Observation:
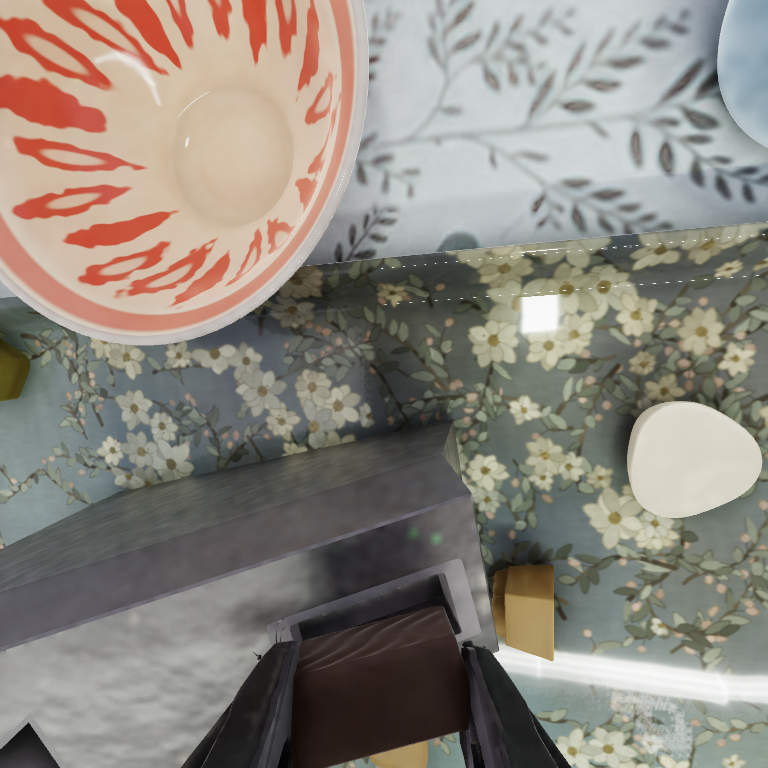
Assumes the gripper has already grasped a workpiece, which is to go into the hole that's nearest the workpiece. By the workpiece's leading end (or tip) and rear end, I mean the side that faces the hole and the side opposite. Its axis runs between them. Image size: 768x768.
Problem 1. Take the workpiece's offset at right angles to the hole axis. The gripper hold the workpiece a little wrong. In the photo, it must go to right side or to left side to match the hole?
Right side
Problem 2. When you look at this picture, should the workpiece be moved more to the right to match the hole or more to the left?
right
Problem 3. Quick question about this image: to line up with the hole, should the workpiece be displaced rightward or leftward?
It should be displaced rightward.
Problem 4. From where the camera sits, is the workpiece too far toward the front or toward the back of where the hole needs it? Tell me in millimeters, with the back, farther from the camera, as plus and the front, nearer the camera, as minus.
+1.6 mm
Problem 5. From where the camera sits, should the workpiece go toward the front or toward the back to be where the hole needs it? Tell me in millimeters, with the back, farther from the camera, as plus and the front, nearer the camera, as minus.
-1.6 mm
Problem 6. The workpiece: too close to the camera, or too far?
Too far
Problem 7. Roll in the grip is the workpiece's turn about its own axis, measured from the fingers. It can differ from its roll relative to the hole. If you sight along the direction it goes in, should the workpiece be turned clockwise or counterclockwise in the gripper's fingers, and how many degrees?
Clockwise, 16 degrees
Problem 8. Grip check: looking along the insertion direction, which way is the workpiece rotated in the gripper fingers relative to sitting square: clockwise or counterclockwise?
Counterclockwise
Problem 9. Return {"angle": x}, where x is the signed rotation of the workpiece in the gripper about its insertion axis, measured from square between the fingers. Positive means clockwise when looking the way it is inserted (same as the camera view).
{"angle": -16}
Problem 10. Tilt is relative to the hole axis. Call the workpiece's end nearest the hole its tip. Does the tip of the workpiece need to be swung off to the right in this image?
No.
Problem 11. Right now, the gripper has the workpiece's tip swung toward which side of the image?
Right
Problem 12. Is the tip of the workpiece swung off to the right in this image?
Yes.
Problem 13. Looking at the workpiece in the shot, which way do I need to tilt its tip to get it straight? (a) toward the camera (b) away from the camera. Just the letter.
a
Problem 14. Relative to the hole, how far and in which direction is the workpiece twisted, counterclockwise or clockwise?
It's twisted 2° clockwise.
